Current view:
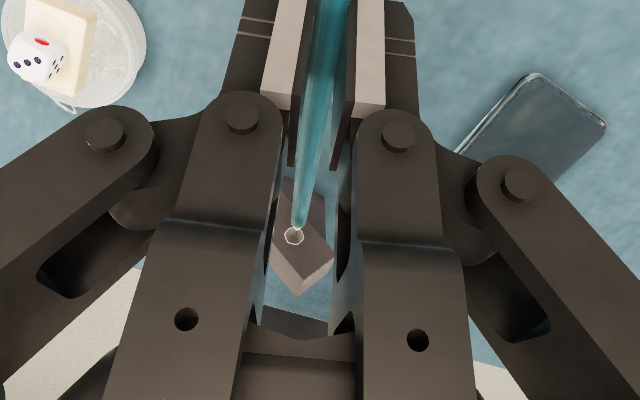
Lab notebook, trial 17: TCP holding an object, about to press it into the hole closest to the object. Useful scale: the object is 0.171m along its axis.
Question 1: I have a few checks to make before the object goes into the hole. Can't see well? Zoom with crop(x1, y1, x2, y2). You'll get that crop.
crop(240, 160, 340, 260)
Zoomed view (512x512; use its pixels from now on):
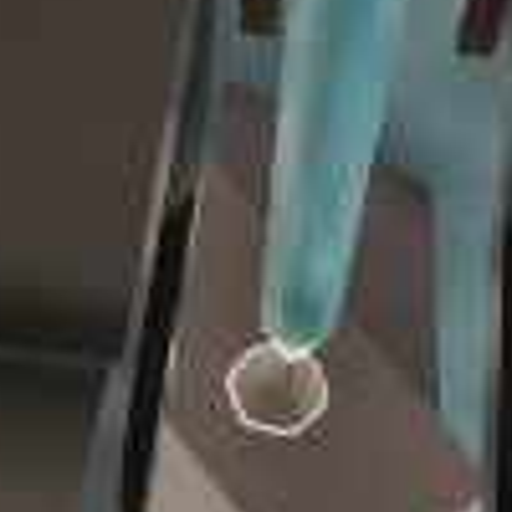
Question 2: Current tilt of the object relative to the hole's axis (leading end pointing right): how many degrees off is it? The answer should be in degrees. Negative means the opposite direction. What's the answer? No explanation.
2
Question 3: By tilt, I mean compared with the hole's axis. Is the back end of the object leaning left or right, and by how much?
Left, 2°
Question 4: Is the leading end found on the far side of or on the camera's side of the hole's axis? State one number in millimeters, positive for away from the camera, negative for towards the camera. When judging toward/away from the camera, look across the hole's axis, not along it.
0.2
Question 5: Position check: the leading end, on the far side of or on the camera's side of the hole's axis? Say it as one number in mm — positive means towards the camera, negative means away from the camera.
-0.2
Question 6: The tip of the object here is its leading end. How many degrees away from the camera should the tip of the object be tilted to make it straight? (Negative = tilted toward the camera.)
-9°
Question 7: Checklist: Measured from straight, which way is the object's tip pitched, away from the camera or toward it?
The tip is pitched 9° away from the camera.
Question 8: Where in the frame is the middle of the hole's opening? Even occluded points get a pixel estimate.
(277, 388)
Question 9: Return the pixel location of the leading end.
(290, 363)
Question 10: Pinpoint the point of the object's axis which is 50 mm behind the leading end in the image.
(320, 171)
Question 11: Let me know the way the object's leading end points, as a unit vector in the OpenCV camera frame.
[-0.10, 0.37, 0.92]
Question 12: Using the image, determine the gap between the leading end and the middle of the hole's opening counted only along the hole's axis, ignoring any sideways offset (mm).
5.8 mm
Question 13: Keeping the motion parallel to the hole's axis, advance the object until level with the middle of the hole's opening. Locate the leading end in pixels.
(283, 388)
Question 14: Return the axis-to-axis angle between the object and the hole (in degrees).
9°
